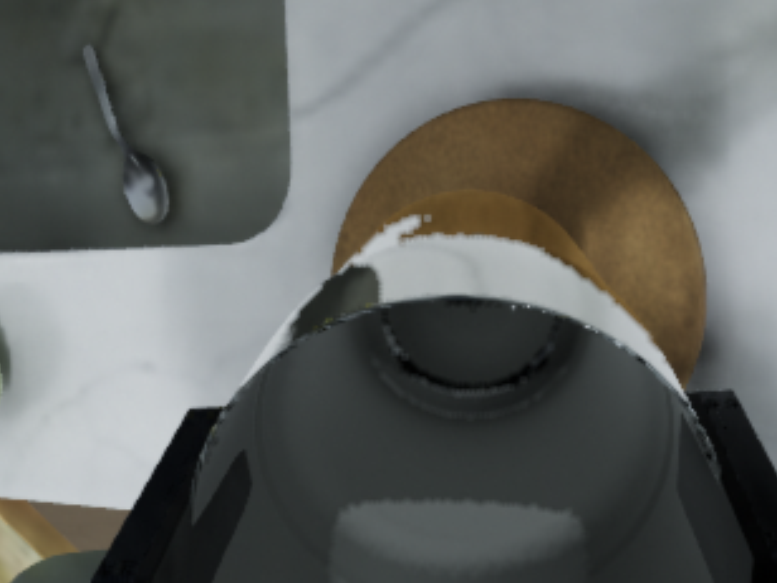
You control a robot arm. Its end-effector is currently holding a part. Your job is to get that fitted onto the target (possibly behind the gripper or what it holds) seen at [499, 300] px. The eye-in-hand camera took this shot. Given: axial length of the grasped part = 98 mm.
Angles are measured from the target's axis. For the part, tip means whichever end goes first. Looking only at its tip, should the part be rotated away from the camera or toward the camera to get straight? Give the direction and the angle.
Toward the camera, 19°
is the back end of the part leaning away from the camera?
no
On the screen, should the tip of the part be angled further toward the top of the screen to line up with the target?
No
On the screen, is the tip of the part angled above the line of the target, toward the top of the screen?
Yes
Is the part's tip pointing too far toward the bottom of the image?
No
